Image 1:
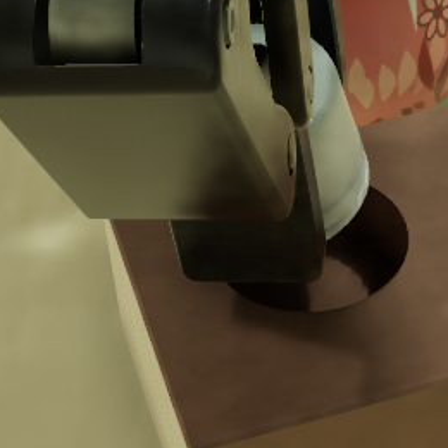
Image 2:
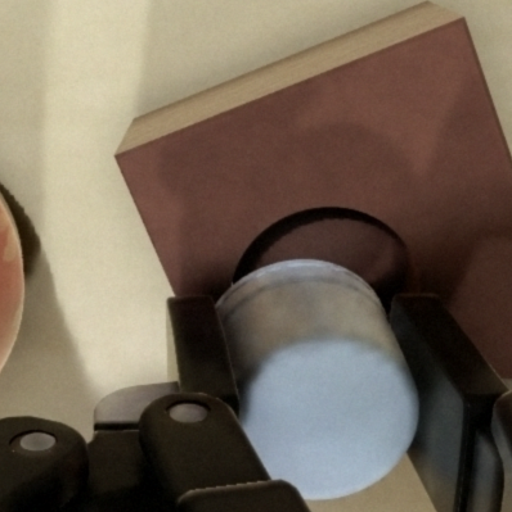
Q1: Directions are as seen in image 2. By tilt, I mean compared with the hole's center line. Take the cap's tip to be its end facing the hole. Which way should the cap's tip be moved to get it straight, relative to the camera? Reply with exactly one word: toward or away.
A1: away
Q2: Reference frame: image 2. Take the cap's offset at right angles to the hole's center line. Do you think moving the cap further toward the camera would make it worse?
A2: No
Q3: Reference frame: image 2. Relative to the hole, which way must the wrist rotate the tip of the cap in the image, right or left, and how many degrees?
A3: Right, 5.5 degrees
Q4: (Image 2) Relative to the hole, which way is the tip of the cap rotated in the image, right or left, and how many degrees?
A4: Left, 5.5 degrees
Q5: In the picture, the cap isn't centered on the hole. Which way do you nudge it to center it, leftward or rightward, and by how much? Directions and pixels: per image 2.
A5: Rightward, 6.5 mm
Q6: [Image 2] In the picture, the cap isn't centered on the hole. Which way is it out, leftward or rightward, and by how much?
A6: Leftward, 6.5 mm
